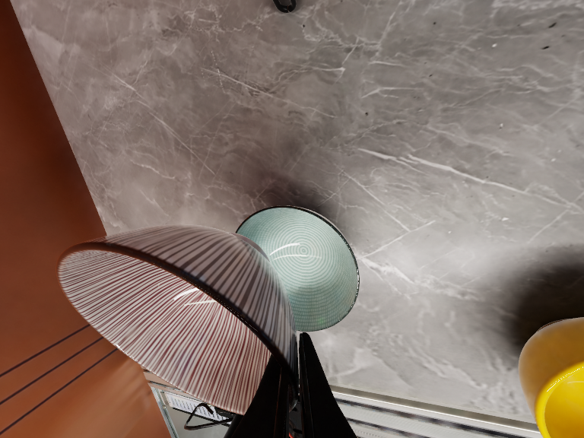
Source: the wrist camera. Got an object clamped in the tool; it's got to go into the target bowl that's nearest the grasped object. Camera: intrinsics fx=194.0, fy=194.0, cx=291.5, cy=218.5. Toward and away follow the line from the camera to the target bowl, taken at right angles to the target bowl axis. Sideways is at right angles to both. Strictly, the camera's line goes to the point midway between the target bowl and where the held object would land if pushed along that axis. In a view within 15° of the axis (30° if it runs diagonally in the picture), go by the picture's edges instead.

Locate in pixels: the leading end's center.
(239,261)
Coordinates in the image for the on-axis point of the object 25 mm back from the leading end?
(218,288)
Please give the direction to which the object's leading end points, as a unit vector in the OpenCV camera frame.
[0.28, -0.48, 0.83]
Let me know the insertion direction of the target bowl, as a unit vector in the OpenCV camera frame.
[0.34, -0.24, 0.91]
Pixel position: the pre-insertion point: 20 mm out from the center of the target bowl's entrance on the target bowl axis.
(278,286)
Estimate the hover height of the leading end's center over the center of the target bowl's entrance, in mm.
30.5
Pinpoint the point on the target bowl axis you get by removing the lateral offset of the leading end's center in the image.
(271,294)
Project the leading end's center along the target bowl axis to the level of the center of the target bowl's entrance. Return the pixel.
(260,245)
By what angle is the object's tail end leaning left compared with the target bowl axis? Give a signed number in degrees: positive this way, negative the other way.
-12
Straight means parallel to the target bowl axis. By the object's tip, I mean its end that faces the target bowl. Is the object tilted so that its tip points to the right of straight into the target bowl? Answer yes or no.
no
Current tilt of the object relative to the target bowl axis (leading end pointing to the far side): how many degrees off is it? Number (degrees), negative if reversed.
-9
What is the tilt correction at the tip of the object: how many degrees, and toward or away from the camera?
9° away from the camera
